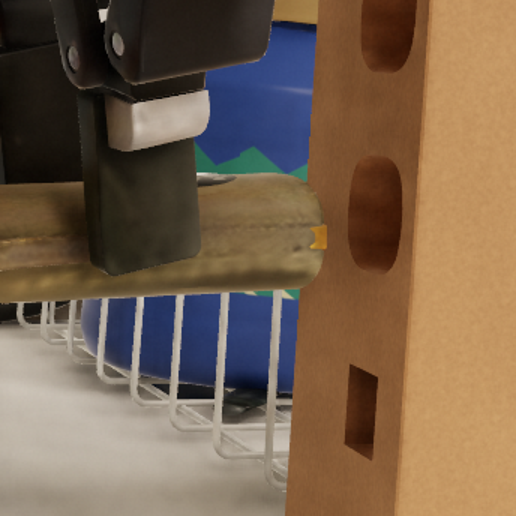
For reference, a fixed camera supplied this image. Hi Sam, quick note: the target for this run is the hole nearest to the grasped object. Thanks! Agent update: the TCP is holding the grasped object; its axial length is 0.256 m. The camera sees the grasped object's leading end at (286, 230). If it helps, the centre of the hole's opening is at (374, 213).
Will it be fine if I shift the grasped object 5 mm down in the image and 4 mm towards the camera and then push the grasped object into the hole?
Not yet. That move goes the wrong way. Swing the grasped object's back end 4° up in the image and 15° away from the camera, pivoting on its leading end. Move the grasped object 5 mm up in the image and 4 mm towards the camera. Then push it straight in.
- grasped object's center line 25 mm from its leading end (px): (189, 234)
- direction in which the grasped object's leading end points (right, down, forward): [0.81, -0.03, 0.59]
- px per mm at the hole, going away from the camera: 1.5
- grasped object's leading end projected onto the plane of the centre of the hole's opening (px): (367, 233)
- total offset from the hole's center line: 6 mm
